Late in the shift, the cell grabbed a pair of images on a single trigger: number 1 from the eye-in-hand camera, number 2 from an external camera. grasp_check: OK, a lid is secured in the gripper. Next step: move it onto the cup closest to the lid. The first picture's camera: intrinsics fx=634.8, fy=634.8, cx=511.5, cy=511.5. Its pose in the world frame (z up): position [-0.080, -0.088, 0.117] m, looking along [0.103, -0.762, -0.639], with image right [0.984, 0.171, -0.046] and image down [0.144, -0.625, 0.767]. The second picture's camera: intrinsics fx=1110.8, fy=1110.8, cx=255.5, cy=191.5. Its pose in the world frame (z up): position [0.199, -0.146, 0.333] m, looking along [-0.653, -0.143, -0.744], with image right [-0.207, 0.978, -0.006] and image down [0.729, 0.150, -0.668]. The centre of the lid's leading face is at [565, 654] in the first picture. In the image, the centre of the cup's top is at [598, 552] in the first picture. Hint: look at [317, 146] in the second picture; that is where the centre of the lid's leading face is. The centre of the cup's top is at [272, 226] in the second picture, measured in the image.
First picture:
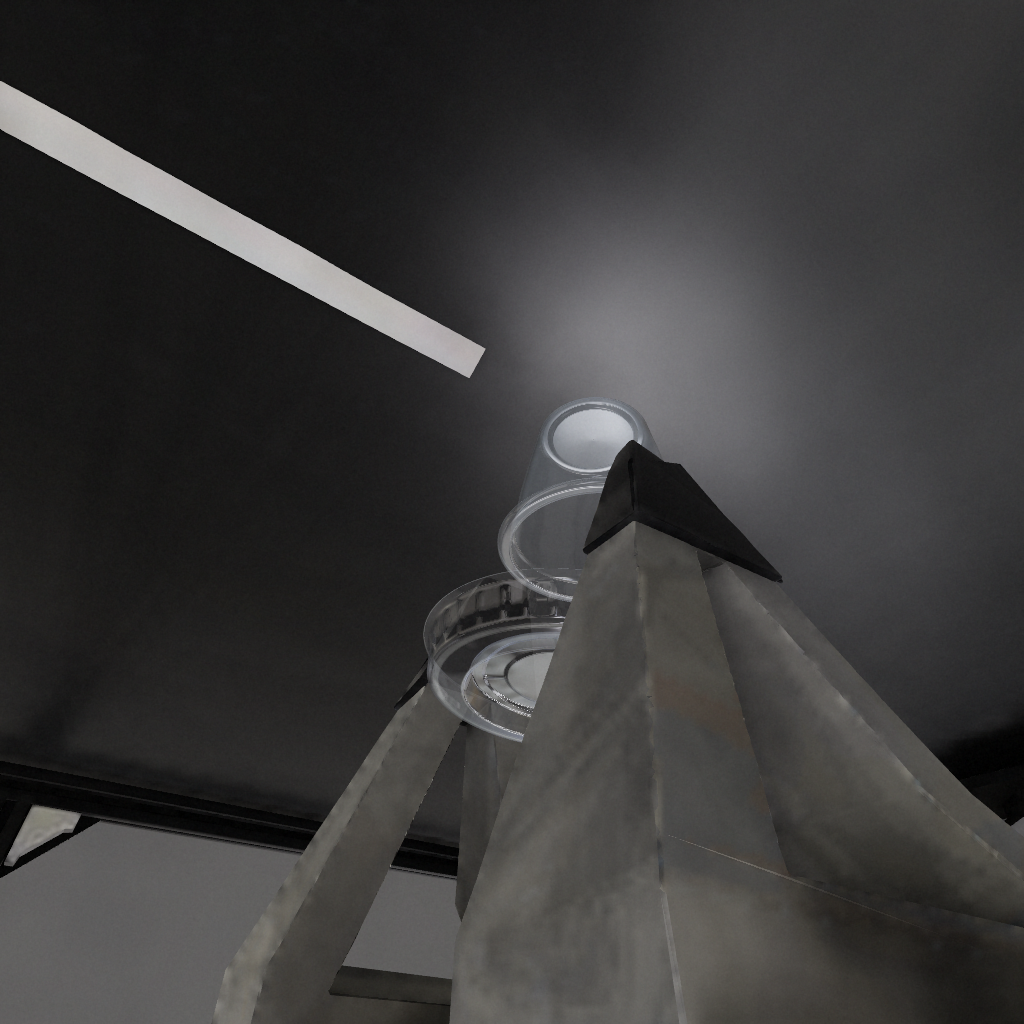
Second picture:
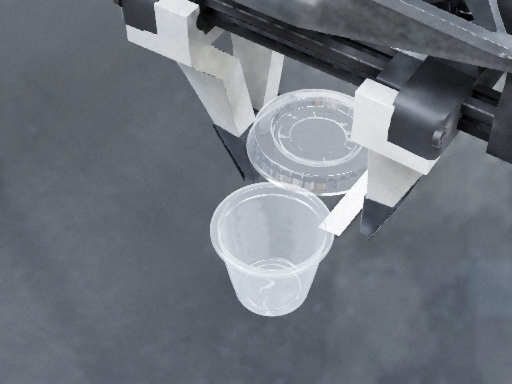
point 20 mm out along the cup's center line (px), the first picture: [603, 635]
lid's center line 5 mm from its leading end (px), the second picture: [318, 135]
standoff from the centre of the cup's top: 31.9 mm
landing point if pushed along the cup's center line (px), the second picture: [314, 209]
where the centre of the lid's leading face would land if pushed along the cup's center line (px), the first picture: [564, 506]
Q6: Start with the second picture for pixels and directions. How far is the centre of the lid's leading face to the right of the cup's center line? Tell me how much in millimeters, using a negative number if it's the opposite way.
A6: +14.6
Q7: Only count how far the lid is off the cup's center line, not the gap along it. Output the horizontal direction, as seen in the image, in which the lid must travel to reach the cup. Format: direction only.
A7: left
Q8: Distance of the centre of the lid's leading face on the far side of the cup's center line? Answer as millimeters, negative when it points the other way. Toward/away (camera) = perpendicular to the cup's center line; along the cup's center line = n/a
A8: +8.4
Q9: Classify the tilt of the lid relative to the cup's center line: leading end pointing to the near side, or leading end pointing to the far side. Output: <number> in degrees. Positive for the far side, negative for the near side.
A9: -3
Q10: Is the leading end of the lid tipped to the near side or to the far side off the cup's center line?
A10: near side
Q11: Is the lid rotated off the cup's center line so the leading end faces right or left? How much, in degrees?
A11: 2° left
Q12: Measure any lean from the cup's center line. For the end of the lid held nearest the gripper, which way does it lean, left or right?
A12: right
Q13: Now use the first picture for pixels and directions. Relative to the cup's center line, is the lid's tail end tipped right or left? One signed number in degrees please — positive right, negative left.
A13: -3
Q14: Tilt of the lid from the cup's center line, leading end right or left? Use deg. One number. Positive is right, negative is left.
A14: +3
